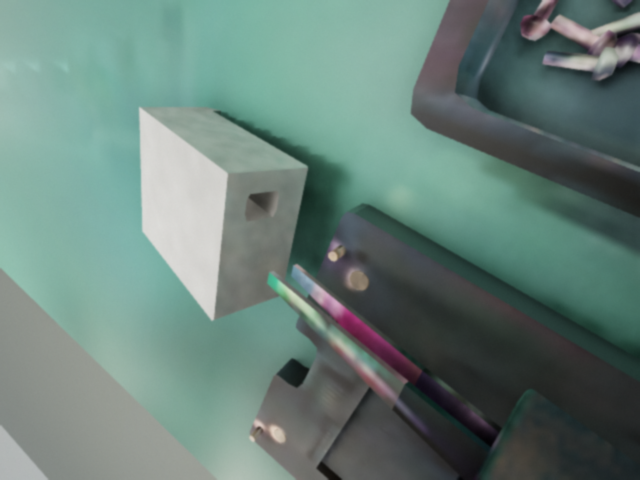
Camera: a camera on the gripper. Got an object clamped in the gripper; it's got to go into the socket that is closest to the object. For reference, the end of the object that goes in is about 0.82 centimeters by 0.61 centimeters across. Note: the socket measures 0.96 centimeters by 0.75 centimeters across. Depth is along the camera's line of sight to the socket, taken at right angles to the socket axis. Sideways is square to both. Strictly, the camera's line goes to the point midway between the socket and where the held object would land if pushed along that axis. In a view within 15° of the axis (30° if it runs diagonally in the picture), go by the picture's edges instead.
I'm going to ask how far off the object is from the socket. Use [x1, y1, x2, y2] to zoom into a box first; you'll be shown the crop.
[180, 150, 430, 400]
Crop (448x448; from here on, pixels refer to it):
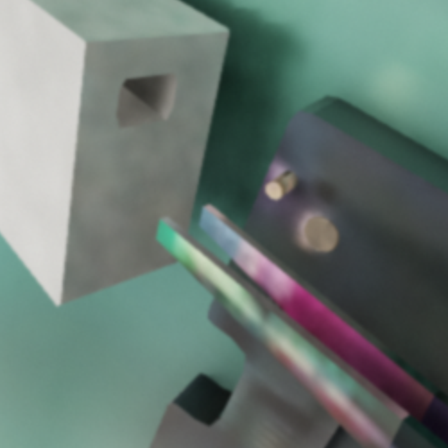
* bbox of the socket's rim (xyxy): [114, 72, 179, 129]
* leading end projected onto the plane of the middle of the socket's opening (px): (121, 164)
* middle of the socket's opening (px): (147, 100)
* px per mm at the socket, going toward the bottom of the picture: 7.1

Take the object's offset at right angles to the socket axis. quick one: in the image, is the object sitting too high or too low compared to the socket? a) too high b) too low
b
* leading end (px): (183, 220)
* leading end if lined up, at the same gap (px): (214, 152)
